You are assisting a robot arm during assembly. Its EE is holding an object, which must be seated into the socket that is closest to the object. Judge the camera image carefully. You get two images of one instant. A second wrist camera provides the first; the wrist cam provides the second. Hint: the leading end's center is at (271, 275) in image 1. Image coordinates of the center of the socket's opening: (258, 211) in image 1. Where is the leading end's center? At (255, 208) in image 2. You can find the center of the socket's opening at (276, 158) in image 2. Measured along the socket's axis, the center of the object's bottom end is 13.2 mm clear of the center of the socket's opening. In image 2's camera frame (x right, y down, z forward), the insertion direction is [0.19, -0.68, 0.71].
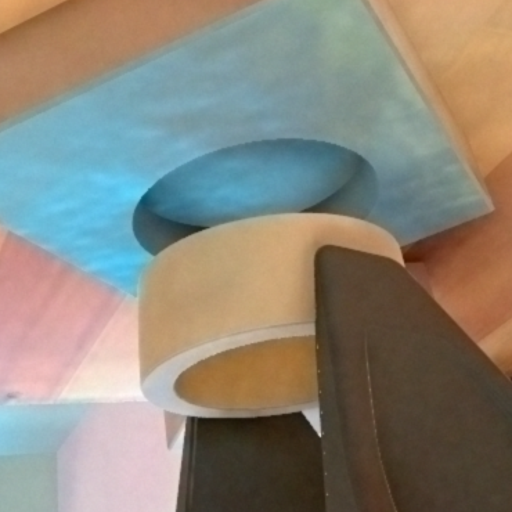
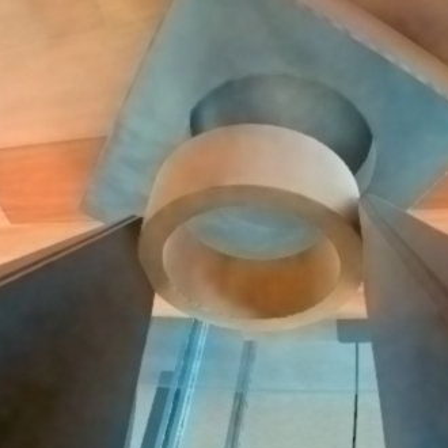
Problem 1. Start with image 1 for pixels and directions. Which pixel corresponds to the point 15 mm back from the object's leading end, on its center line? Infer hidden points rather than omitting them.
(283, 374)
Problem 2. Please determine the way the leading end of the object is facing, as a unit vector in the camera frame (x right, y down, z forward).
[-0.15, -0.81, 0.57]
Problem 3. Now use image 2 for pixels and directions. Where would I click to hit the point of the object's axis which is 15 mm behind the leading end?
(250, 269)
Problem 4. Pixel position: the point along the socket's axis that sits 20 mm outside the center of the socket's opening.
(266, 227)
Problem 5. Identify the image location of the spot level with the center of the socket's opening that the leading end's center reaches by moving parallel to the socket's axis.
(263, 165)
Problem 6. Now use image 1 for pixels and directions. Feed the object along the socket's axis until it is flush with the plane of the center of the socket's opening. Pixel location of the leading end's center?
(258, 201)
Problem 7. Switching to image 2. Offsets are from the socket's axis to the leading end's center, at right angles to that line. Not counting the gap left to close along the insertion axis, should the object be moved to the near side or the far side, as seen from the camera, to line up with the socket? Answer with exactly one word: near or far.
near
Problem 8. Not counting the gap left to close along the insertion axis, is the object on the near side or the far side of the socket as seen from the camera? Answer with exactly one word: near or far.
far
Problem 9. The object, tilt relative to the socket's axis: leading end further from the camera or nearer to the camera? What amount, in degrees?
Nearer, 1 deg
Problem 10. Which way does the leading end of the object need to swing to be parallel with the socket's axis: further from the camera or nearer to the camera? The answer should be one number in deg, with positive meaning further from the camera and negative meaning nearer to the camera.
1
